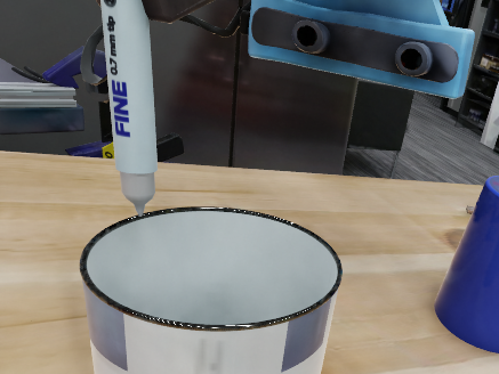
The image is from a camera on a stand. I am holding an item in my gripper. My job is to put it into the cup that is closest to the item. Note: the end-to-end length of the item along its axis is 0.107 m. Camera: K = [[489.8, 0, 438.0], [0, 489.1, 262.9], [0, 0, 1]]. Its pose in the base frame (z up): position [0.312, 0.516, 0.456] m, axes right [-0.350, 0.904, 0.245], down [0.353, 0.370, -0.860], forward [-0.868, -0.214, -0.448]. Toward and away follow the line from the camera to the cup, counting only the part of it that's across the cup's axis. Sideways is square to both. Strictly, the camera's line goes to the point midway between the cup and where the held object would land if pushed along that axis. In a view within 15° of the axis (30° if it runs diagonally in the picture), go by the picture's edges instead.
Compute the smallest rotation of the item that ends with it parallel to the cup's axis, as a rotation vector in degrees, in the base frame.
[-5, 2, 0]
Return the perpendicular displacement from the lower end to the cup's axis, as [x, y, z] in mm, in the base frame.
[-7.7, 25.0, 0.0]
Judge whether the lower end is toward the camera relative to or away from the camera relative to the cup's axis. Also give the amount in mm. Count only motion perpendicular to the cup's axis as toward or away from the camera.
12.2 mm away
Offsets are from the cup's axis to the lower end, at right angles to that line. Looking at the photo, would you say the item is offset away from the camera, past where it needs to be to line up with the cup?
Yes
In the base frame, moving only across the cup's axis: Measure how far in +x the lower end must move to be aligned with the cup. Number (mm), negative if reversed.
-7.7
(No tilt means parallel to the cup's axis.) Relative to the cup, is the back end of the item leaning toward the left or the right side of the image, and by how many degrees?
Toward the left side, 3 degrees
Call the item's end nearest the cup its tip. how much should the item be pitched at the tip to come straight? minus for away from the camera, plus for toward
-5°
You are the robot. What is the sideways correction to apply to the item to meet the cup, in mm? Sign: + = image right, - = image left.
+23.1 mm
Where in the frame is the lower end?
[140, 216]
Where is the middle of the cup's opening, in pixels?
[224, 256]
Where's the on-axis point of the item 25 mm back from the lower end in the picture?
[134, 133]
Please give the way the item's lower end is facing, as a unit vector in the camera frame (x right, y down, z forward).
[-0.17, 0.90, 0.40]
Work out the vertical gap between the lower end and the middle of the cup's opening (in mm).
6.7
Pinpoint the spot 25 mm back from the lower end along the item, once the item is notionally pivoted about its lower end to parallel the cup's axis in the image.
[138, 135]
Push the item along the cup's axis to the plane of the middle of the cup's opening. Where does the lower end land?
[141, 235]
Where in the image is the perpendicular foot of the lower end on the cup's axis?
[225, 237]
